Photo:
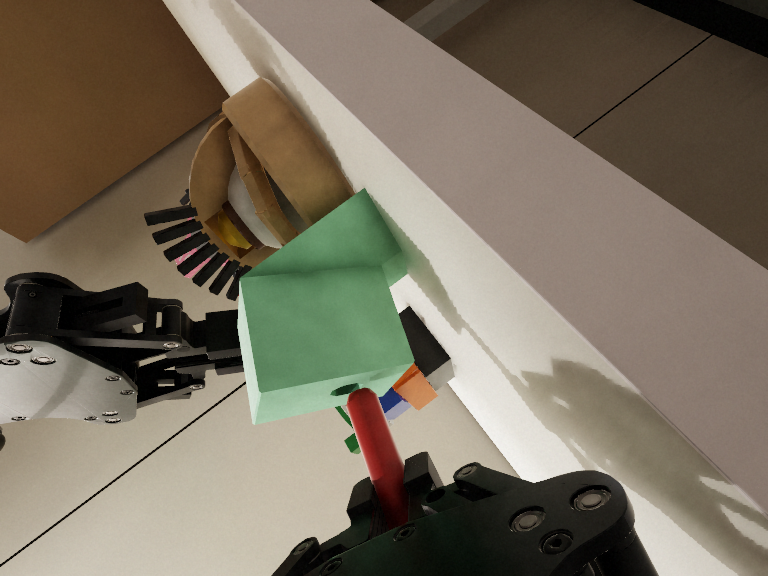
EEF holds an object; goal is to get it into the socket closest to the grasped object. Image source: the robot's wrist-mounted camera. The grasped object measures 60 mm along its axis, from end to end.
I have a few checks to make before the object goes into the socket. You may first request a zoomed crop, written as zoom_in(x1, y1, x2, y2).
zoom_in(280, 330, 440, 490)
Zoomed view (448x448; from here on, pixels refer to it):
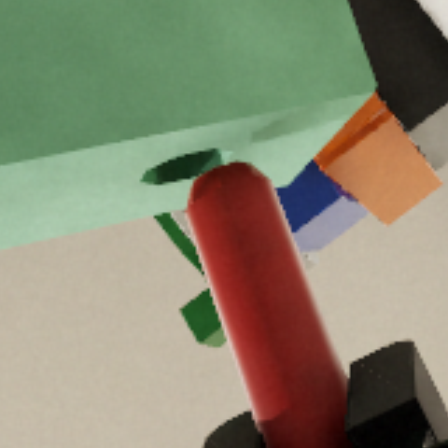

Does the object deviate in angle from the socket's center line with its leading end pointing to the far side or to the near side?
far side

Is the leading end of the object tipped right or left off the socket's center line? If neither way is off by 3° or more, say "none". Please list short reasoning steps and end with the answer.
Leading end at [220, 174]
30 mm back along its center line: [314, 434]
If it were straight, that would be at [294, 443]
The difference has a component of 20.9 px right
At about 9.49 px/mm, that's 20.9 / 9.49 = 2.2 mm
Its rear end leans asin(2.2 / 30) = 4° that way, so its leading end points left
=> left

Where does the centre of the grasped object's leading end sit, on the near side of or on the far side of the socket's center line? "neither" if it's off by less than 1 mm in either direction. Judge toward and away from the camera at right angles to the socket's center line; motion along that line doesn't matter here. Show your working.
Leading end at [220, 174], socket at [186, 167]
Gap along the axis ≈ 2.7 mm
Pushed straight in, it lands at [214, 152]
Its miss has a component of 5.9 px to the near side
Scale that way ≈ 2.19 px/mm
Offset = 5.9 / 2.19 = 2.7 mm
=> near side

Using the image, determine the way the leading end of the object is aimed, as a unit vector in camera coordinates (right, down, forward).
[-0.36, -0.80, 0.48]

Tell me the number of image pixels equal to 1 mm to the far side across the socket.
2.2
